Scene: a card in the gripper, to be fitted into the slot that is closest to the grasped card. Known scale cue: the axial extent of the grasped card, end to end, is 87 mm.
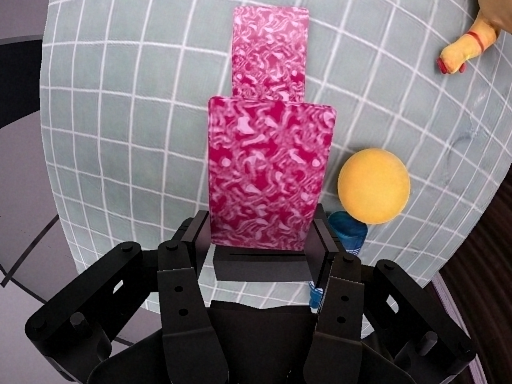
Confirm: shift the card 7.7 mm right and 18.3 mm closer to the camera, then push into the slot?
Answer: No. That move goes the wrong way. Swing the card's tail end 4.8° left, pivoting on its leading end. Shift the card 7.7 mm right and 18.3 mm farther from the camera. Then guide it straight in.
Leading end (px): [257, 248]
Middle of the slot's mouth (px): [268, 254]
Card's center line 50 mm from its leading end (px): [266, 175]
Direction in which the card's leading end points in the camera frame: [-0.08, 0.85, 0.53]
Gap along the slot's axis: 25.5 mm
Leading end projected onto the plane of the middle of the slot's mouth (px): [257, 273]
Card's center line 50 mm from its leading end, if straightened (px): [257, 175]
